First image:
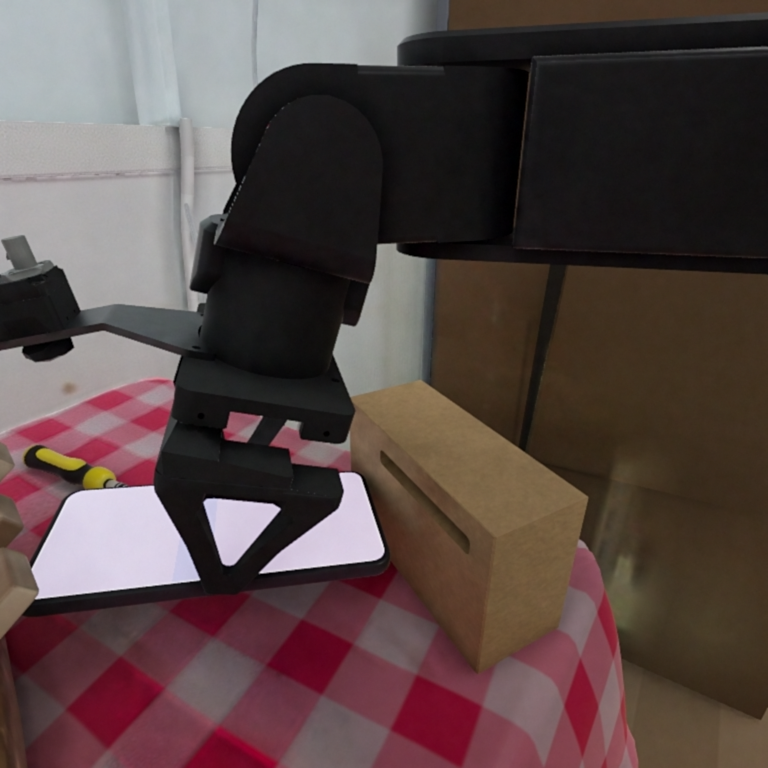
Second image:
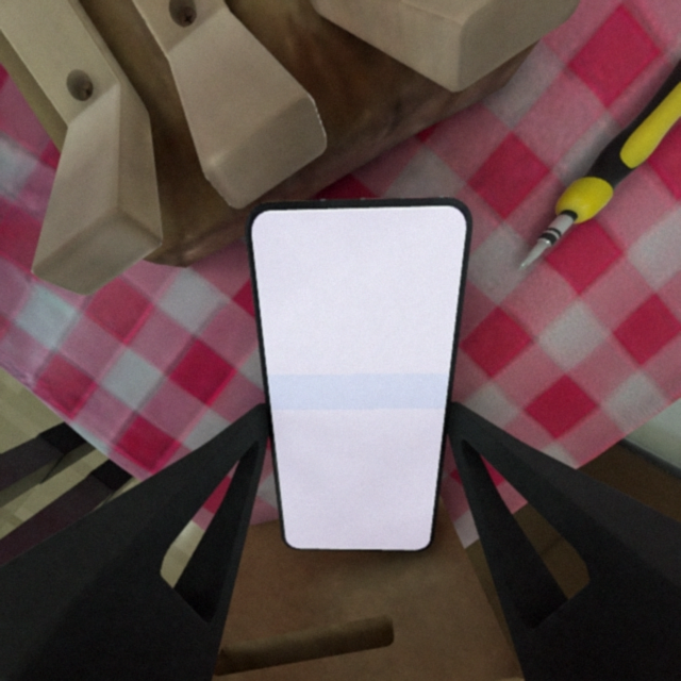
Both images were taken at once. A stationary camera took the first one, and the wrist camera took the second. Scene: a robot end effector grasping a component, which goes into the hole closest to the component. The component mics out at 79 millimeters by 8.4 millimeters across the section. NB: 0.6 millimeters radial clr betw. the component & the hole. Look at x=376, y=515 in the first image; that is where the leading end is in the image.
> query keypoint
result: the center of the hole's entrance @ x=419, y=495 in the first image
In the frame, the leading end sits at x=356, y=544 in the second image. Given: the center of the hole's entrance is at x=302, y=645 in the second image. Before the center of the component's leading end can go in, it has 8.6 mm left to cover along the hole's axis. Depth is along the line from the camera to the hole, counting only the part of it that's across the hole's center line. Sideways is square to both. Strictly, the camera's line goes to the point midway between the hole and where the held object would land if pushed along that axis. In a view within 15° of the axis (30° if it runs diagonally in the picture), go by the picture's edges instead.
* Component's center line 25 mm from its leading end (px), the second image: x=356, y=509
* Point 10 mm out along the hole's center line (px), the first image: x=401, y=502
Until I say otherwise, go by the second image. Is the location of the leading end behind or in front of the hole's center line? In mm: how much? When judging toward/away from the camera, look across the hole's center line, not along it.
Behind, 14 mm
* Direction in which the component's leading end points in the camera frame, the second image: [0.02, 0.96, 0.28]
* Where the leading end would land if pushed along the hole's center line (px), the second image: x=361, y=557
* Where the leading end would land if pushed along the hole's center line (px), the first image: x=390, y=510
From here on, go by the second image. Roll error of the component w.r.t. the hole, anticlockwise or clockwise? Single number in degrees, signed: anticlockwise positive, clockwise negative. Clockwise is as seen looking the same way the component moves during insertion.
-1
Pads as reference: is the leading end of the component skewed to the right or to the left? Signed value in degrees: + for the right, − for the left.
0
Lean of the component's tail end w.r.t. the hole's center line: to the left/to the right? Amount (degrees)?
Right, 12°
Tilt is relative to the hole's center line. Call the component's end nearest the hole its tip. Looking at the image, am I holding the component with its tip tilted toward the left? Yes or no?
Yes
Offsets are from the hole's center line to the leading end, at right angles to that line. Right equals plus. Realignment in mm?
-39 mm
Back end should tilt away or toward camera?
away
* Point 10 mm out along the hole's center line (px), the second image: x=294, y=628
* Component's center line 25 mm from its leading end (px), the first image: x=332, y=519
